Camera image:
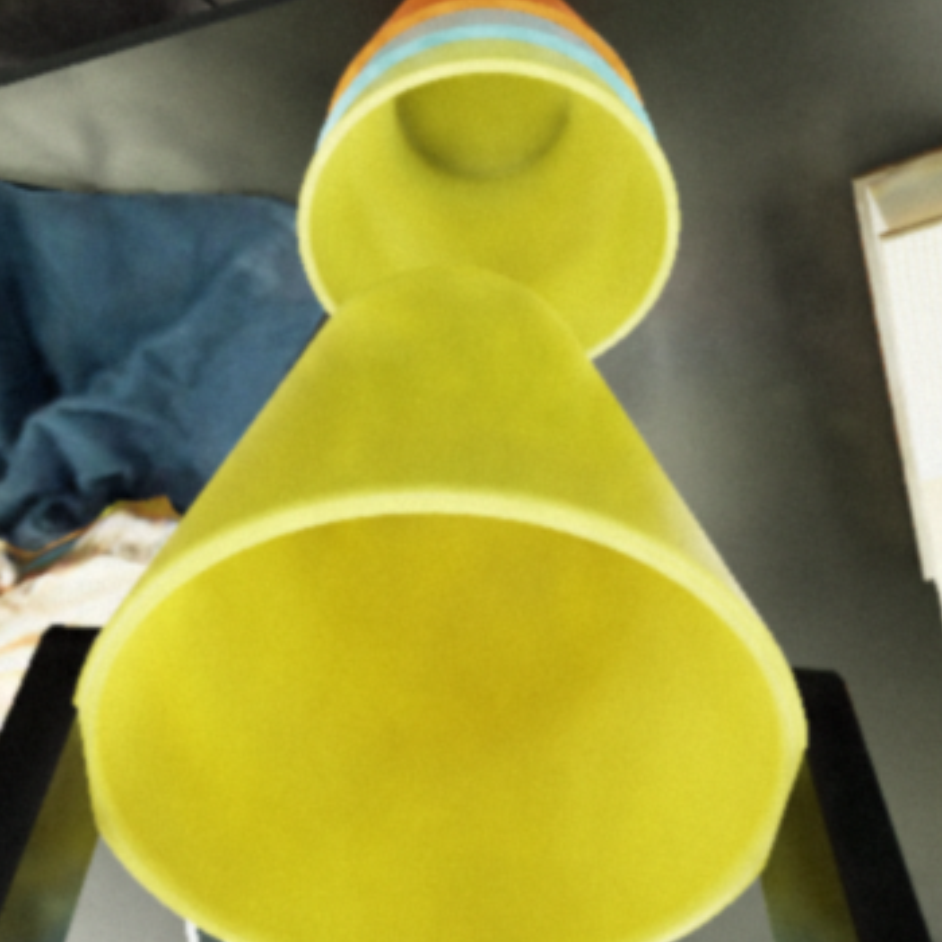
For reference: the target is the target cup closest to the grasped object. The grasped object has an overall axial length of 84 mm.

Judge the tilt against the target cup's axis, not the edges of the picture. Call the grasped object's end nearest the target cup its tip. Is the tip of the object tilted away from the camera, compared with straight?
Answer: Yes

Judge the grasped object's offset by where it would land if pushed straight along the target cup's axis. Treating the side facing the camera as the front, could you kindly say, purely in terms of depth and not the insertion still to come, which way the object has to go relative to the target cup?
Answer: Toward the front

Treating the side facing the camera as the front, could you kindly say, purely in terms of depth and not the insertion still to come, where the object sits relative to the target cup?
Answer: Behind it

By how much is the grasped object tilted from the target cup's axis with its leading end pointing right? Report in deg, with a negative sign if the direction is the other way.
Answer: -1
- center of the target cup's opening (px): (486, 245)
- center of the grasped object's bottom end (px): (446, 391)
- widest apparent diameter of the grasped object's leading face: 277 px
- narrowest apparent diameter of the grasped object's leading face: 240 px
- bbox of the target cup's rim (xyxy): [308, 74, 663, 377]
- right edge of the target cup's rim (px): (666, 246)
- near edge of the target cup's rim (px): (491, 71)
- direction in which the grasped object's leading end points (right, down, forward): [0.02, -0.41, 0.91]
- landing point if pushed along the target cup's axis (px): (448, 321)
